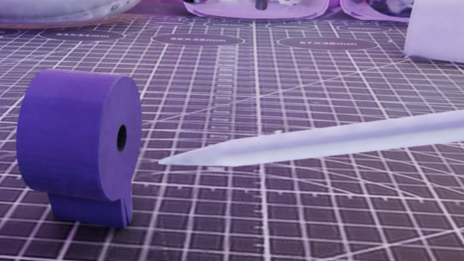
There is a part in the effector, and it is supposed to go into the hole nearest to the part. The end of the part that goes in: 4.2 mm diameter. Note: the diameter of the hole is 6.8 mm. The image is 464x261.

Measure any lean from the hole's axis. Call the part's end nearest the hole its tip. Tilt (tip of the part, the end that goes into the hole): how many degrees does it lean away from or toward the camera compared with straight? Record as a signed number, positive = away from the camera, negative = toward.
6°

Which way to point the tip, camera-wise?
Toward the camera.

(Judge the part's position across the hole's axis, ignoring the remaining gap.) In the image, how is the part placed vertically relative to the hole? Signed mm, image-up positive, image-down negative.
-4.7 mm

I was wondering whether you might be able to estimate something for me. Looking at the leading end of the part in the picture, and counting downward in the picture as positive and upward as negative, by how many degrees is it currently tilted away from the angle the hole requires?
+13°

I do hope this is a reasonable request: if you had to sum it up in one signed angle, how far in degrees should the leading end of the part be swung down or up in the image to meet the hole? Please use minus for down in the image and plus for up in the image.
+13°

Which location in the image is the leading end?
[158, 162]

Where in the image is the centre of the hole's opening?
[121, 138]

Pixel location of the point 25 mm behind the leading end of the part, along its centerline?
[259, 150]

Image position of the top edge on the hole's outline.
[123, 124]

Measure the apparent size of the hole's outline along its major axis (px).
27

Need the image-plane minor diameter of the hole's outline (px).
9

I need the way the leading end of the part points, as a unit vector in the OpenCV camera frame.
[-0.91, 0.13, 0.39]

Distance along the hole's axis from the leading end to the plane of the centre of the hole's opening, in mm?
10.4 mm

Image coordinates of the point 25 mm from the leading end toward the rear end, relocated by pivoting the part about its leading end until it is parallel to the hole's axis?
[261, 174]

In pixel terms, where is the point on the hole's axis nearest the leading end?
[161, 143]

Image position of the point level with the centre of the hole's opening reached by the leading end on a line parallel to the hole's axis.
[118, 157]

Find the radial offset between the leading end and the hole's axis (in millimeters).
4.7
